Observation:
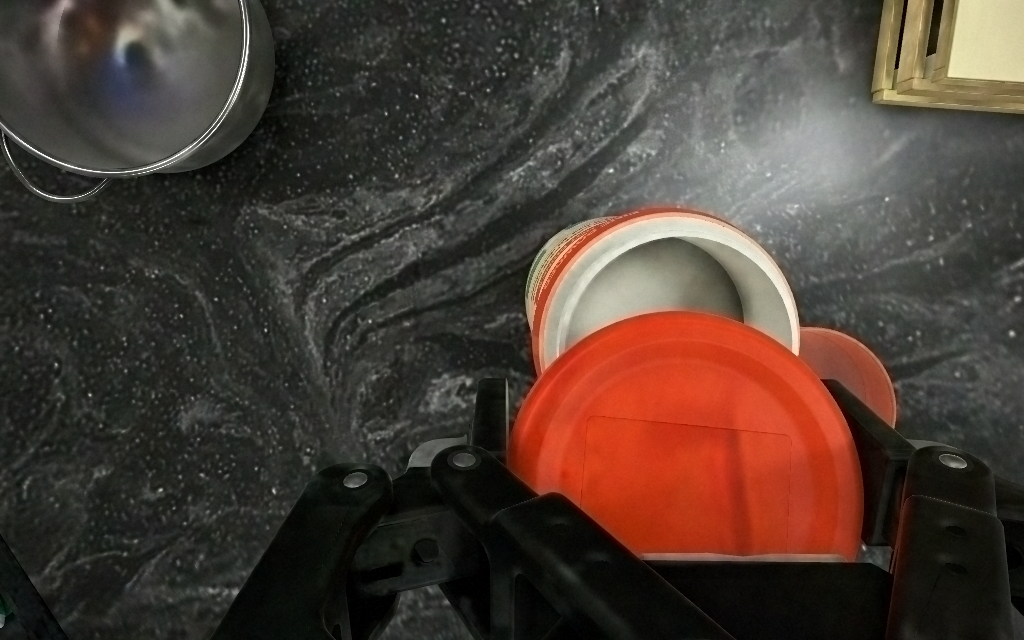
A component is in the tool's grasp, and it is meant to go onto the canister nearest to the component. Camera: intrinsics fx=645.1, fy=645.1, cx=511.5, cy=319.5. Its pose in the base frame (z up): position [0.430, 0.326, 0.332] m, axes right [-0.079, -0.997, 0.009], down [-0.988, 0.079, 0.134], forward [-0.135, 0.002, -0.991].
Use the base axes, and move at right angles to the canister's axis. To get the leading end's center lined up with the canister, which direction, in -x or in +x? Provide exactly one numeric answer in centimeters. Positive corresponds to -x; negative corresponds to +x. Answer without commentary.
-2.26
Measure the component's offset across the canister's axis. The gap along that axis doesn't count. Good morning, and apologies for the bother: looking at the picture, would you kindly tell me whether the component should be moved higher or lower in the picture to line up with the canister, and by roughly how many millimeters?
Higher, by 23.4 mm
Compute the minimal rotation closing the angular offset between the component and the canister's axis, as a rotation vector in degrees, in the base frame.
[0, -15, 0]
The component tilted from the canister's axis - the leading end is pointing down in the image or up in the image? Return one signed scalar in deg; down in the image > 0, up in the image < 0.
15
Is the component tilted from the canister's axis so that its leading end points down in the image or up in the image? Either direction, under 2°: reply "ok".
Down
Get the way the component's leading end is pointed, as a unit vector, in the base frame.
[-0.26, -0.01, -0.97]
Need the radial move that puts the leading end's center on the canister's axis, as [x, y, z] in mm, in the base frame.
[22.6, -11.4, 0.0]
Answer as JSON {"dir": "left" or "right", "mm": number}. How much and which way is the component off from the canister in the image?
{"dir": "left", "mm": 9.6}
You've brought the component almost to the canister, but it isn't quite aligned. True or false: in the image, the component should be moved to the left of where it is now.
False
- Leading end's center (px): (670, 481)
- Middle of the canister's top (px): (678, 351)
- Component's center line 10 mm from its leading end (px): (681, 487)
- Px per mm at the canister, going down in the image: 3.7
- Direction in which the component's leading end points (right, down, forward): [0.02, 0.12, 0.99]
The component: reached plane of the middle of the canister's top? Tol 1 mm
No
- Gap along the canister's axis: 3.22 cm
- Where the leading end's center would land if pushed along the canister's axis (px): (640, 436)
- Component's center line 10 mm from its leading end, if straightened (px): (682, 500)
